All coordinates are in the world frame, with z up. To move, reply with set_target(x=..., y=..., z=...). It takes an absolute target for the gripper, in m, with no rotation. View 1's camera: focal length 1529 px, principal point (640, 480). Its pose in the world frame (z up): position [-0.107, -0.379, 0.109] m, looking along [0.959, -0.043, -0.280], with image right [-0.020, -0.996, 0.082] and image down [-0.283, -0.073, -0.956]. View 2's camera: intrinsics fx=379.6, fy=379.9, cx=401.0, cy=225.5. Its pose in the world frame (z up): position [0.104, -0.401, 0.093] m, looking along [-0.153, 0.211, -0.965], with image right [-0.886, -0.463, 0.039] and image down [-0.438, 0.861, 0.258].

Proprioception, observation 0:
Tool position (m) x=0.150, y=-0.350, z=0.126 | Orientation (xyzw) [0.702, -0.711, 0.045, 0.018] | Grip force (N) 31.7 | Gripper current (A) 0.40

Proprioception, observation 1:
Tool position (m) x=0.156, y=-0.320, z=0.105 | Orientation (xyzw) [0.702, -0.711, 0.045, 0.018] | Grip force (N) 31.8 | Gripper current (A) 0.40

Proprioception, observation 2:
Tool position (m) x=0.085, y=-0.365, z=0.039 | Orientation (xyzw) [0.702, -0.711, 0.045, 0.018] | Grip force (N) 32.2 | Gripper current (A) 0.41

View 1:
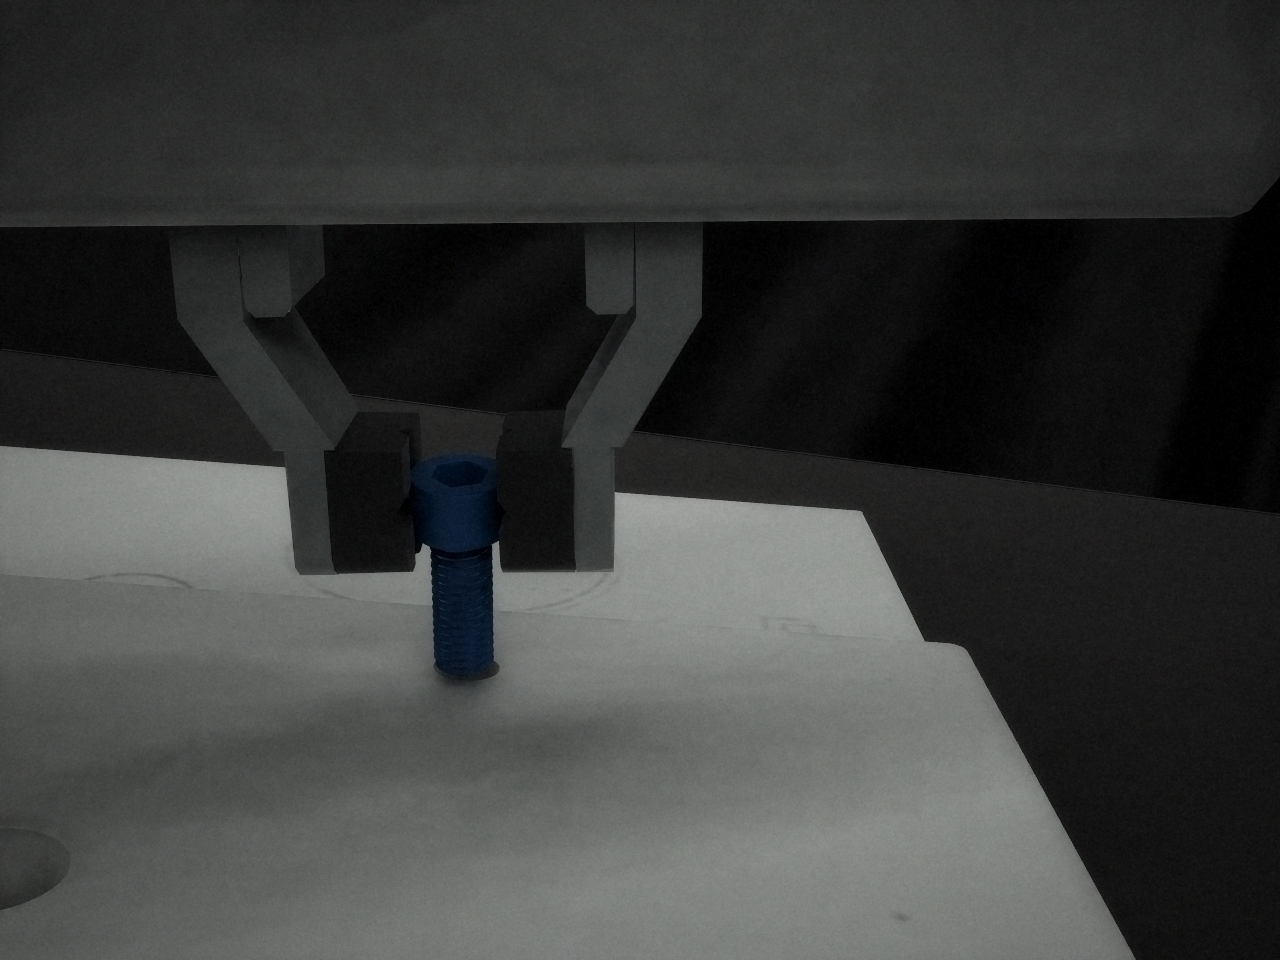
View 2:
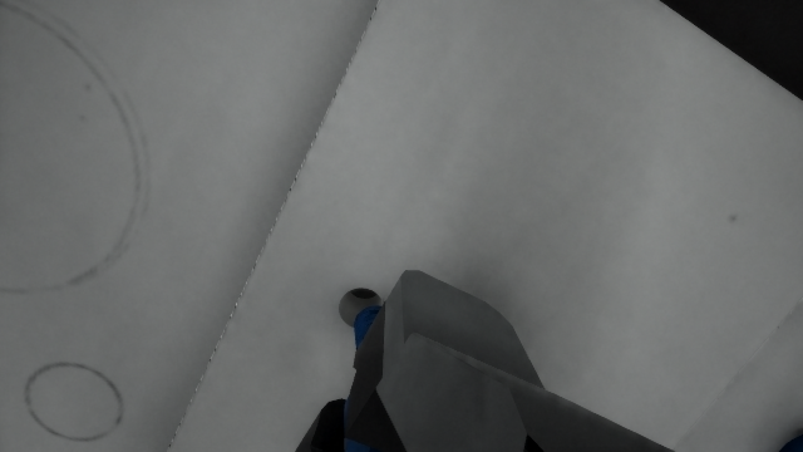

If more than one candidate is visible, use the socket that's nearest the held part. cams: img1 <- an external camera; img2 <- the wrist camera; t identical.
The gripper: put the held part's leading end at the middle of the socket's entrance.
set_target(x=0.088, y=-0.365, z=0.037)
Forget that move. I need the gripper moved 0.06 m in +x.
set_target(x=0.145, y=-0.365, z=0.039)
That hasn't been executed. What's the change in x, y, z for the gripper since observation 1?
x=-0.071, y=-0.045, z=-0.066
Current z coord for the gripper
0.039 m
